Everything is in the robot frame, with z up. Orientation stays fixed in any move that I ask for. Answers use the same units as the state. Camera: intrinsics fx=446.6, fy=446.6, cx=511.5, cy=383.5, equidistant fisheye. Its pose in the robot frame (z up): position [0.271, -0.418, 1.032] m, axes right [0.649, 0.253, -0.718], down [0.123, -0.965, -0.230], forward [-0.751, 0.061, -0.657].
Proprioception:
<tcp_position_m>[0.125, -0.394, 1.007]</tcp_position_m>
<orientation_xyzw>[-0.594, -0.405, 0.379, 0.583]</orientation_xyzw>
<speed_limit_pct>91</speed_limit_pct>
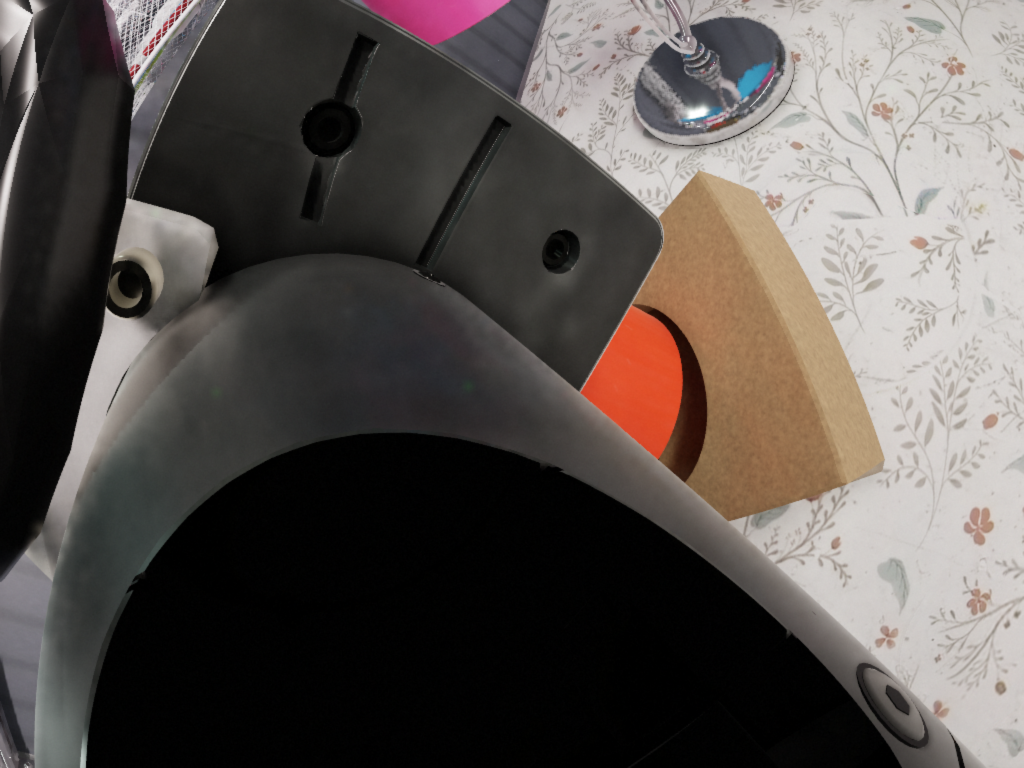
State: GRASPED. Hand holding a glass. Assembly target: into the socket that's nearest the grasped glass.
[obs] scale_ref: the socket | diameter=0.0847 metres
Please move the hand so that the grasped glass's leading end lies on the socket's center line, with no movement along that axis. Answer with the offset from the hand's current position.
[0.000, -0.001, 0.000]
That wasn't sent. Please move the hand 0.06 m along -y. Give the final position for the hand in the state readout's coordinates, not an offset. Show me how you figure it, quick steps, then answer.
Now at [0.125, -0.394, 1.007]
Move by [0.000, -0.060, 0.000]
x: 0.125 + 0.000 = 0.125
y: -0.394 - 0.060 = -0.454
z: 1.007 + 0.000 = 1.007
=> [0.125, -0.454, 1.007]
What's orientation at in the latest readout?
[-0.594, -0.405, 0.379, 0.583]
